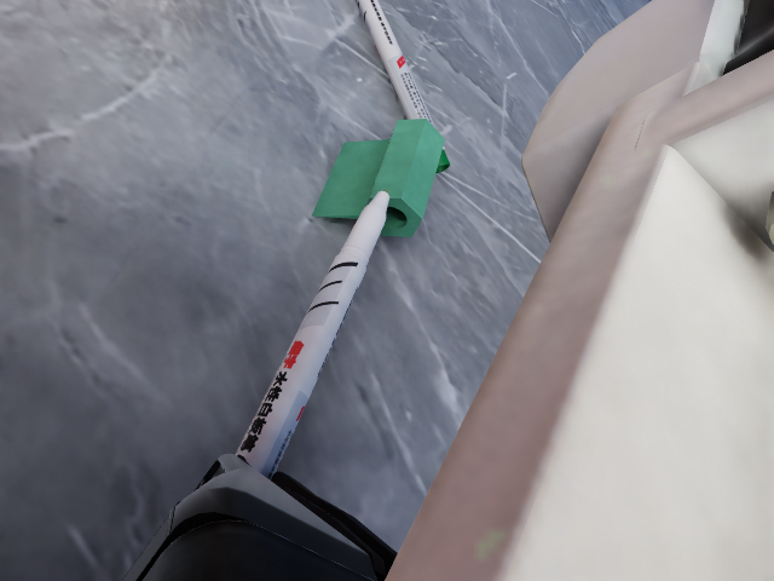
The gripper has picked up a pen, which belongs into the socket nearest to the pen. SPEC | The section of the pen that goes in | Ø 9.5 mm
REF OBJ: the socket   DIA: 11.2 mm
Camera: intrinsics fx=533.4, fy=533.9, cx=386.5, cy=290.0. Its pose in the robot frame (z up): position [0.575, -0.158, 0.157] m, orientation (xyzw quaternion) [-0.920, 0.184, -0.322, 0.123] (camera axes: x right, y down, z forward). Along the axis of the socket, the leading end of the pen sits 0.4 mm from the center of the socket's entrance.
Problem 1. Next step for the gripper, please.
Tilt the pen's tail end 5 degrees to the right, pivoting on its leading end. Move the pen 5 mm to the right and 13 mm away from the viewer. Then guide it straight in.
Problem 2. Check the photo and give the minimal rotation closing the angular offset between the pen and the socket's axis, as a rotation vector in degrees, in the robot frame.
[-1, 1, 5]
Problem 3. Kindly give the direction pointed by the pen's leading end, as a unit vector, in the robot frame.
[0.78, 0.62, 0.02]
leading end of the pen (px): [385, 190]
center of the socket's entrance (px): [391, 218]
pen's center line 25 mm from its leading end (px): [359, 246]
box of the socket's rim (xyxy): [376, 206, 407, 228]
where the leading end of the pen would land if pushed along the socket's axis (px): [386, 190]
